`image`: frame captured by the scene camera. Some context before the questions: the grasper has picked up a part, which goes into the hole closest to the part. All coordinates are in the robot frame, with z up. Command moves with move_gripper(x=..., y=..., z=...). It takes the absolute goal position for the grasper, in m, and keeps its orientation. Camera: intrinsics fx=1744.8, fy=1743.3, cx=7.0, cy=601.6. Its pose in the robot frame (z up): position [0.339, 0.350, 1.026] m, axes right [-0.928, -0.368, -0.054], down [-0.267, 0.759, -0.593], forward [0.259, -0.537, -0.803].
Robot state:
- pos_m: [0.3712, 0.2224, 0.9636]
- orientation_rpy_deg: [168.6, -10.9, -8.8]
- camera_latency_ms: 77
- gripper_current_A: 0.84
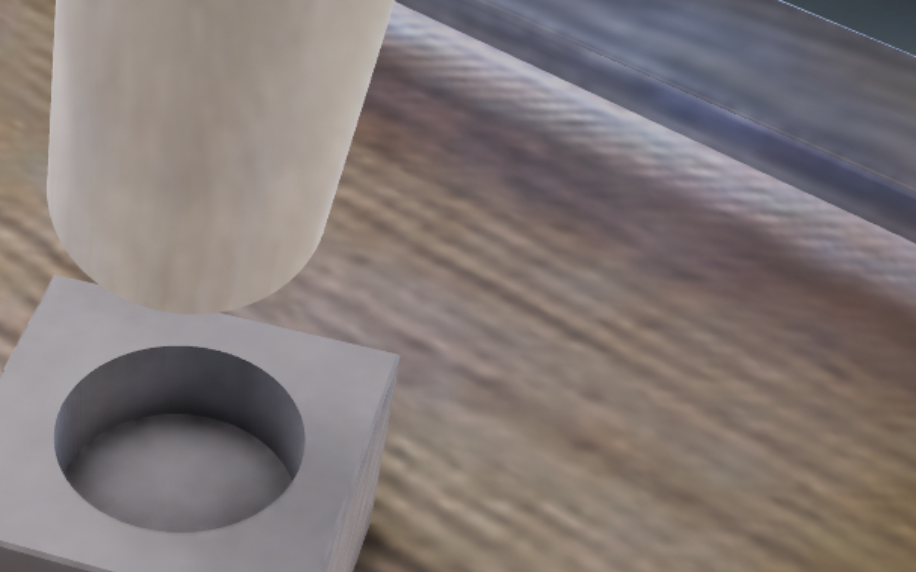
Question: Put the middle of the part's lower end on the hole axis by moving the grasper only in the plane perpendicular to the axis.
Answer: move_gripper(x=0.3710, y=0.2227, z=0.9636)
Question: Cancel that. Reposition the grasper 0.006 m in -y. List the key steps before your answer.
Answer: Now at [0.3712, 0.2224, 0.9636]
Move by [0.0000, -0.0060, 0.0000]
x: 0.3712 + 0.0000 = 0.3712
y: 0.2224 - 0.0060 = 0.2164
z: 0.9636 + 0.0000 = 0.9636
=> move_gripper(x=0.3712, y=0.2164, z=0.9636)
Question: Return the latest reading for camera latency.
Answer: 77 ms
